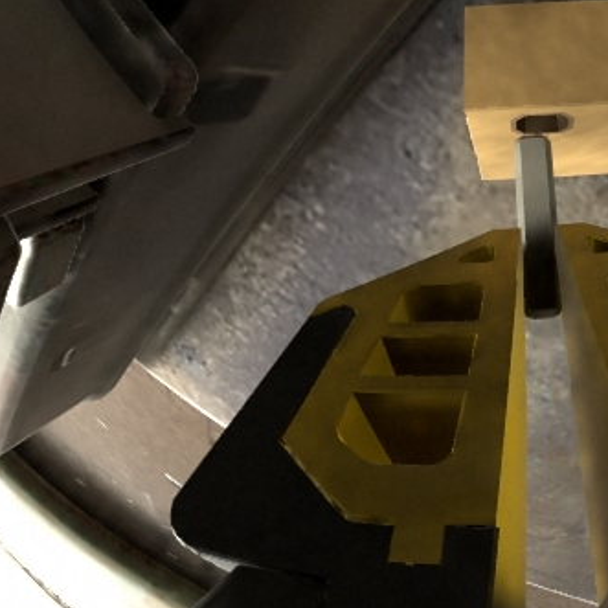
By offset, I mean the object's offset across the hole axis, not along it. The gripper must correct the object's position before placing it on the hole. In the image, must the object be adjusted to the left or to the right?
To the right

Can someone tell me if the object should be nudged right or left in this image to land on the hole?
It should be nudged right.

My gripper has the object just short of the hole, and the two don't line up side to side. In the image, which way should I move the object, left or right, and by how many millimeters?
Right, 2.3 mm
